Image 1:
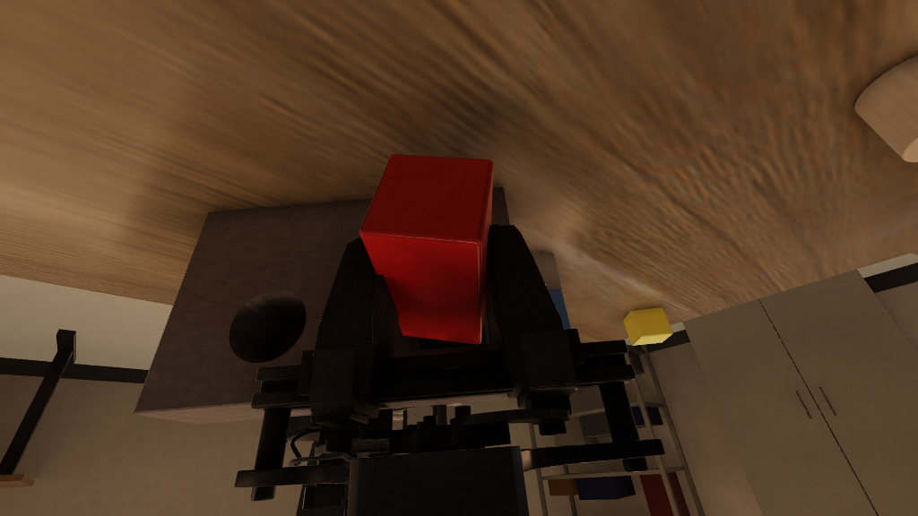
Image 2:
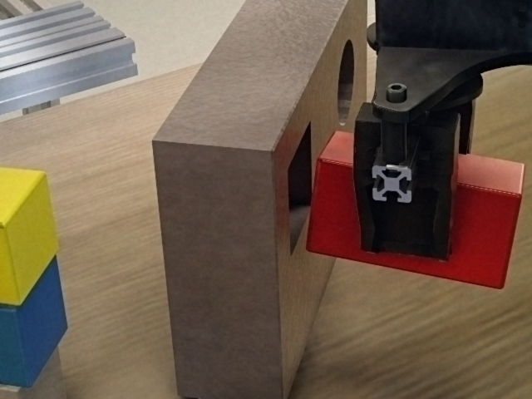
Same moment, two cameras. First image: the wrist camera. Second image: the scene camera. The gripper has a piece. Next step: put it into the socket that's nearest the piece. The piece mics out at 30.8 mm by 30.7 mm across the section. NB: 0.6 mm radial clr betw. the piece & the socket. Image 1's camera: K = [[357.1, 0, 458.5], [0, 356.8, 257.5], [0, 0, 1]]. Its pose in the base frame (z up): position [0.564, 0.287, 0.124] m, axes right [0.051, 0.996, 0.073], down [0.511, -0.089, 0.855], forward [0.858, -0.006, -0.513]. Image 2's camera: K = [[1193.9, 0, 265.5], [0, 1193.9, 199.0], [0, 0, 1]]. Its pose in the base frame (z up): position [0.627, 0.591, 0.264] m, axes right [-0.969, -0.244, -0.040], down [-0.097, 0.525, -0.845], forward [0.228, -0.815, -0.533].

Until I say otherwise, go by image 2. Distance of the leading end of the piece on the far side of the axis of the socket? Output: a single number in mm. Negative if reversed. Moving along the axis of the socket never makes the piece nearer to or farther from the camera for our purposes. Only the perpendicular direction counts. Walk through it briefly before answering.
Image 2: leading end at (319, 189), socket at (300, 188)
Image 1: leading end at (447, 305), socket at (447, 309)
Let g be the gap along the axis, d the offset away from image 2's camera, and s the offset downward in image 2
s ≈ -0.3 mm
In image 2 it looks 5.8 mm out along the axis: 0.98 g + 0.2 d = 5.8
In image 1 it looks 0.2 mm across the axis (right is positive): -0.77 d + 0.64 s = 0.2
Solving: g = 6.0 mm, d = -0.5 mm
Final answer: -0.5
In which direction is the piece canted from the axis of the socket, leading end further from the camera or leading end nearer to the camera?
Nearer
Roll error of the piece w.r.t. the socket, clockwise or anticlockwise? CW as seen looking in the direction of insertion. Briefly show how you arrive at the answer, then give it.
Across its leading end, its midline runs from (313, 233) to (325, 142)
Matched to the socket, that would run from (315, 229) to (323, 146)
So it's rolled about 12° clockwise
Final answer: Clockwise
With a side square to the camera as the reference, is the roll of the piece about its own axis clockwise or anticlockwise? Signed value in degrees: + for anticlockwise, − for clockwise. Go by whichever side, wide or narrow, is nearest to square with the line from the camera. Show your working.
Across its leading end, its midline runs from (313, 233) to (325, 142)
Square to the camera, that would run from (310, 237) to (328, 140)
So it's rolled about 21° anticlockwise
Final answer: +21
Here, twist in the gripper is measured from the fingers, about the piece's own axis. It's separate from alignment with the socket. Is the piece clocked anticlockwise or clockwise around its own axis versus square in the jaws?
Clockwise
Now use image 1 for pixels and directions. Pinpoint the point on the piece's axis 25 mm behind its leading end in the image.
(441, 270)
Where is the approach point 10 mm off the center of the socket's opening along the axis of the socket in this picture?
(445, 299)
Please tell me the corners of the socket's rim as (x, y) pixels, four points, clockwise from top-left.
(409, 278), (482, 272), (490, 344), (409, 350)
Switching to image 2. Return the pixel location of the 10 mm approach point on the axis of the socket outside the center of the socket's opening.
(331, 191)
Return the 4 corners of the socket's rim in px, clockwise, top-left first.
(310, 119), (312, 204), (290, 258), (287, 169)
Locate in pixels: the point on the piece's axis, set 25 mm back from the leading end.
(397, 203)
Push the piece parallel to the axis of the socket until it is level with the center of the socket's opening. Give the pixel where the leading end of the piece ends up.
(300, 187)
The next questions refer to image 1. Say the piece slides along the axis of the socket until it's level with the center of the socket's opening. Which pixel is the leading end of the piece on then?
(448, 310)
